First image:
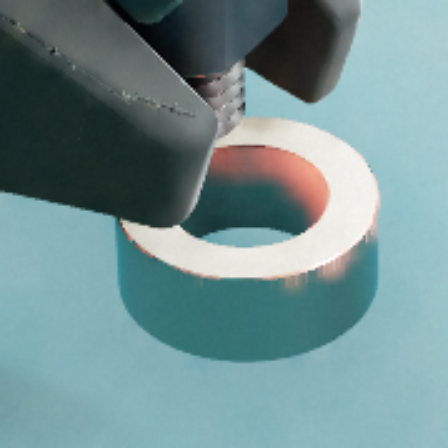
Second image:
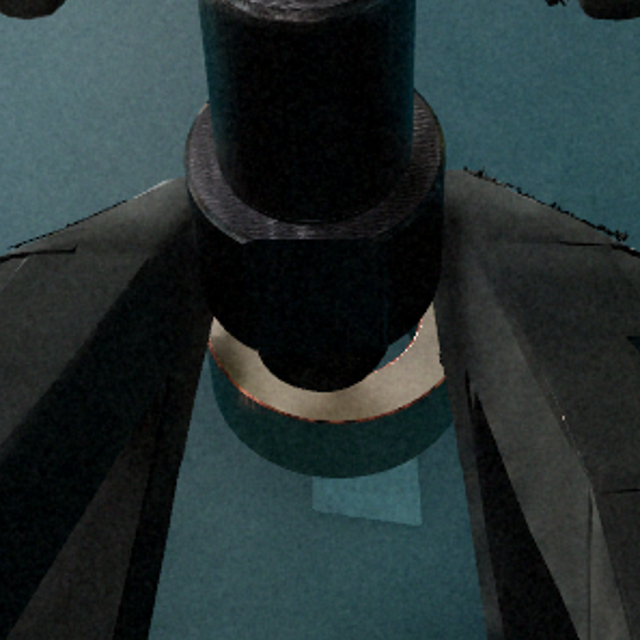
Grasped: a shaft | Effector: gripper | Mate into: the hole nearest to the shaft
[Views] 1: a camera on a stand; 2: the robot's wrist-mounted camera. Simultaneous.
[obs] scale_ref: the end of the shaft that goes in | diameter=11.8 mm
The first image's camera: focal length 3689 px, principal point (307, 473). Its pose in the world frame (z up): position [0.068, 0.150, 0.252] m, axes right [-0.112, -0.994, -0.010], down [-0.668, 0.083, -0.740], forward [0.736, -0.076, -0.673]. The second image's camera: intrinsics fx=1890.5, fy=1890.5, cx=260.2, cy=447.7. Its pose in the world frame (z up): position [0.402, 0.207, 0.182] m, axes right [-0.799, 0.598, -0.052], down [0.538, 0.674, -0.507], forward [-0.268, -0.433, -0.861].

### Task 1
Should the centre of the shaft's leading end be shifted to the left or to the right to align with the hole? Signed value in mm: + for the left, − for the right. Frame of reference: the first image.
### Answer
-5

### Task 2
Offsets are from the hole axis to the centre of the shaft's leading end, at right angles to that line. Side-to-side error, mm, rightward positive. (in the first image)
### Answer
-5 mm

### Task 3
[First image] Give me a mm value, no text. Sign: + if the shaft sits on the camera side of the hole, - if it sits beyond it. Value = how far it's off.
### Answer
-5
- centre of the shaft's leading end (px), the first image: (186, 118)
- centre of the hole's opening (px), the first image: (246, 195)
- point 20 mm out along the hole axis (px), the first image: (241, 20)
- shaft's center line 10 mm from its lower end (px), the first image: (183, 31)
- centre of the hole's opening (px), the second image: (337, 308)
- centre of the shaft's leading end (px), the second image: (321, 343)
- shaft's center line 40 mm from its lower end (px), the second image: (305, 24)
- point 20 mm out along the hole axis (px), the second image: (333, 171)
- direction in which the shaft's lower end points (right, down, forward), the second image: [0.05, 0.51, 0.86]
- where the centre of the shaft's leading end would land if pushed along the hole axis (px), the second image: (322, 375)
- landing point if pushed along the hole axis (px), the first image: (188, 163)

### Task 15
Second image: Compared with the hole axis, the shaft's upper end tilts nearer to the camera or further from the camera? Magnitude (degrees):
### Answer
0°
